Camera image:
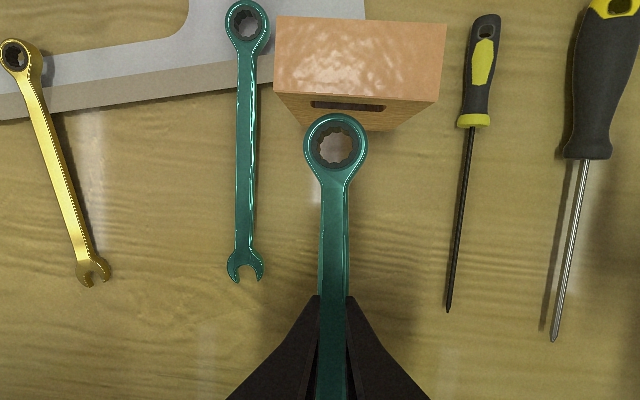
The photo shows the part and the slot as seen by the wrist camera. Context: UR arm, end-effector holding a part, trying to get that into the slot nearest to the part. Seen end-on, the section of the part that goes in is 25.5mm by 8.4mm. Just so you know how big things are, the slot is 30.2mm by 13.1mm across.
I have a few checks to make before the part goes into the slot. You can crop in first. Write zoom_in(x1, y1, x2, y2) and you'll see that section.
zoom_in(140, 30, 500, 390)
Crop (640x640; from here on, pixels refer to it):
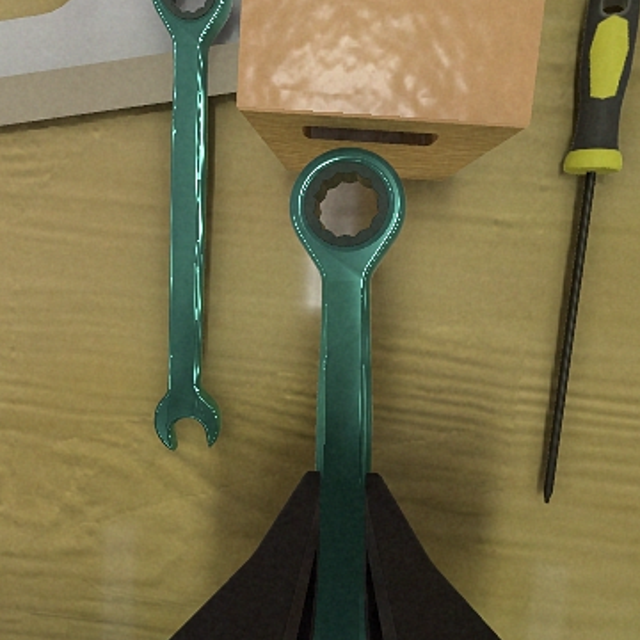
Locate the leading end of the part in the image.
(348, 150)
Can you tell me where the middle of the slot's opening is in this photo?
(368, 136)
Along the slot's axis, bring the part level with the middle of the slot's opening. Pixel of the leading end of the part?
(350, 131)
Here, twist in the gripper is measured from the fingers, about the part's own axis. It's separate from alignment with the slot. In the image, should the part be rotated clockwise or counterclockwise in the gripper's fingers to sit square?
clockwise
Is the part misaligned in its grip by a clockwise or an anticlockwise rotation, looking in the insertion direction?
Anticlockwise
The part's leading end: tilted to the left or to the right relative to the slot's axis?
Left
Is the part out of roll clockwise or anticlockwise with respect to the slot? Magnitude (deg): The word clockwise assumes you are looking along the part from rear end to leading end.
7° anticlockwise
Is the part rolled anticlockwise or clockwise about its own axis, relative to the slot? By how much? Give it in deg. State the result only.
7° anticlockwise
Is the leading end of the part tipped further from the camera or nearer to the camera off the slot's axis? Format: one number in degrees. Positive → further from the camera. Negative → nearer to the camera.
8
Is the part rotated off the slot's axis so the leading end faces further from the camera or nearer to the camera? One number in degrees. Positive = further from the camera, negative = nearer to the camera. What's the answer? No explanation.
8
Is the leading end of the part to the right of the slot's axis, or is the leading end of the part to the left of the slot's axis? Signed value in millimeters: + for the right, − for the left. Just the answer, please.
-4.2
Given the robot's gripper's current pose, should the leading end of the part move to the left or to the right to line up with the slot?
Right
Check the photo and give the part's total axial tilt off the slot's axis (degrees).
9
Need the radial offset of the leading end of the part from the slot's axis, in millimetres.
5.5
